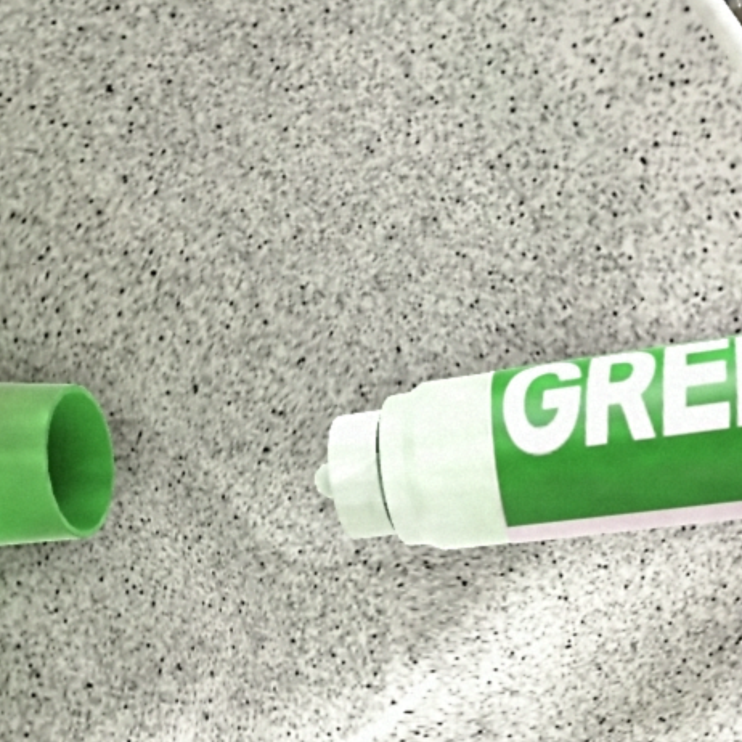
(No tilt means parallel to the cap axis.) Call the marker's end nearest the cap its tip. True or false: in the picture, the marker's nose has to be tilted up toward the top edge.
True
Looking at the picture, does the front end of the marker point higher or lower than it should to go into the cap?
lower
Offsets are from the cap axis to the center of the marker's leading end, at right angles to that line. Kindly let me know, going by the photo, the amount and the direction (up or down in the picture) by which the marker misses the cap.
Down, 3.0 mm
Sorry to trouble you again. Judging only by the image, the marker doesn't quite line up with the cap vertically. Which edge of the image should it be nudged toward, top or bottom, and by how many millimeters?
Top, 3.0 mm
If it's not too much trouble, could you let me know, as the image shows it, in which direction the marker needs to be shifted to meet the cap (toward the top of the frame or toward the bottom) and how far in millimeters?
Toward the top of the frame, 3.0 mm
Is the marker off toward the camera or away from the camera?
away from the camera
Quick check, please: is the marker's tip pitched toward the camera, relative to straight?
No
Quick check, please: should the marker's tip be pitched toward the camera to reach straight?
Yes
